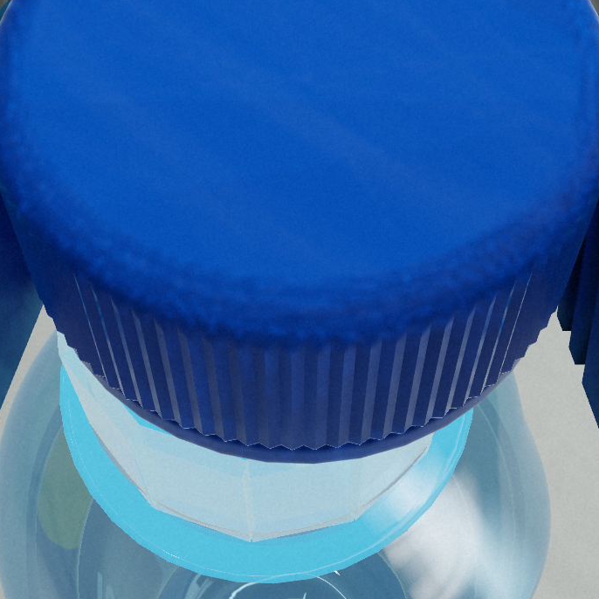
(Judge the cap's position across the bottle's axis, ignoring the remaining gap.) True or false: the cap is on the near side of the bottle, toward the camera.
False
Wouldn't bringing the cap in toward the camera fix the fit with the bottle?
Yes
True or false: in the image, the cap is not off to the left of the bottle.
True
